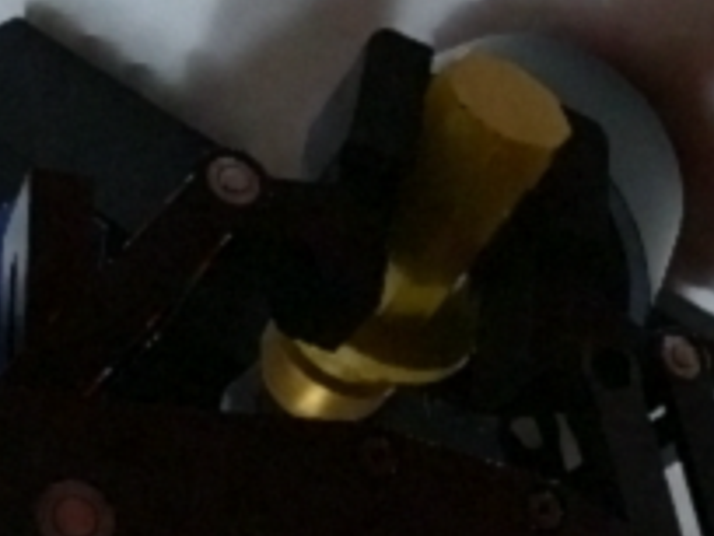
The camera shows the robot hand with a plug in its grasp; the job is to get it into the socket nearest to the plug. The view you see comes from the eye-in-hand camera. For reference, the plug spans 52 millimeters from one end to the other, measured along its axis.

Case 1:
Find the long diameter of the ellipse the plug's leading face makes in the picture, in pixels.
119
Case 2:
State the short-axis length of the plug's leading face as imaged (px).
83
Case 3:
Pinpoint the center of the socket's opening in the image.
(334, 421)
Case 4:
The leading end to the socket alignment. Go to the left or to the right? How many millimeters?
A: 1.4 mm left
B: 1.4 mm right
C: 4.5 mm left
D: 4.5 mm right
D
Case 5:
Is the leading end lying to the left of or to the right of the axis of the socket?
left
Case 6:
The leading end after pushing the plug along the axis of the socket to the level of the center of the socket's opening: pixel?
(301, 416)
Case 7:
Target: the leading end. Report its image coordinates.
(312, 381)
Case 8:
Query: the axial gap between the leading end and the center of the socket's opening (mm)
7.7
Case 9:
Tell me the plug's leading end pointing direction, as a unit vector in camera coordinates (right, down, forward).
[-0.42, 0.78, 0.46]
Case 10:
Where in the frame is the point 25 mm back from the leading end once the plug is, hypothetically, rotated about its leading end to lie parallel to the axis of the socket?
(354, 247)
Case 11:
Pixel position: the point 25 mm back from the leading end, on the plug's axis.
(397, 261)
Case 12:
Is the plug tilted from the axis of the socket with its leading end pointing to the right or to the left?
left
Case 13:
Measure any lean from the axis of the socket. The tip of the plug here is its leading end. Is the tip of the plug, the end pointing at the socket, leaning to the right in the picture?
No
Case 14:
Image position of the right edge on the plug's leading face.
(365, 406)
